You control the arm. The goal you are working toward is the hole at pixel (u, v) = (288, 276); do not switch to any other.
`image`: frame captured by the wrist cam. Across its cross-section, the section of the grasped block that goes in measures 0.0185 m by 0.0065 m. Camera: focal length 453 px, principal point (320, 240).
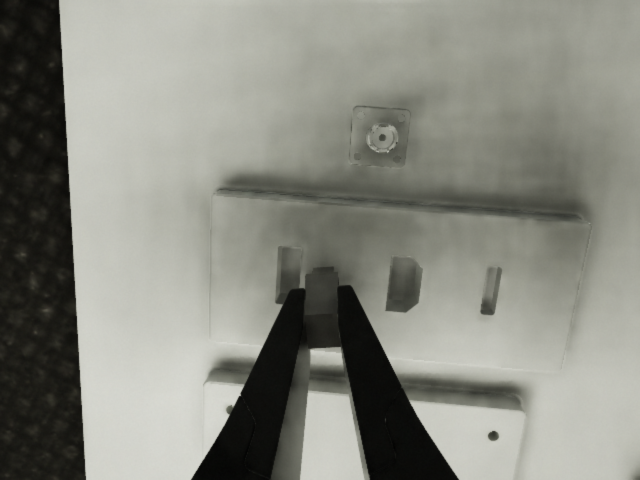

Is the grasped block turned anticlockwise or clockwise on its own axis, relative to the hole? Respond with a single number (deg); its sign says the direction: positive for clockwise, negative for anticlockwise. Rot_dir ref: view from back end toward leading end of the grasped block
-8.9

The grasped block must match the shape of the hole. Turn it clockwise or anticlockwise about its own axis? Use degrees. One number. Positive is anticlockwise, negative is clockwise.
-8.9

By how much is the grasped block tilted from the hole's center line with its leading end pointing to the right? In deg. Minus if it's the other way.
-1.1
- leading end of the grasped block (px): (325, 294)
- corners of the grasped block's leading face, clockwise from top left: (313, 267), (333, 266), (338, 320), (318, 322)
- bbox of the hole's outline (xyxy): [275, 245, 302, 305]
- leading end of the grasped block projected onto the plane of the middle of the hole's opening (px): (326, 292)
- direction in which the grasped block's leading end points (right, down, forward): [0.04, -0.26, 0.97]
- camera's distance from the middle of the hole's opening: 14.6 cm
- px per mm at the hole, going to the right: 3.1
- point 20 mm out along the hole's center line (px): (279, 297)

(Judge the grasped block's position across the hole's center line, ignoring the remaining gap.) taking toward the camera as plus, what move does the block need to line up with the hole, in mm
+2 mm

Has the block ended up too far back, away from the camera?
Yes
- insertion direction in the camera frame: [0.05, -0.23, 0.97]
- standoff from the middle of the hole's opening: 0.2 cm
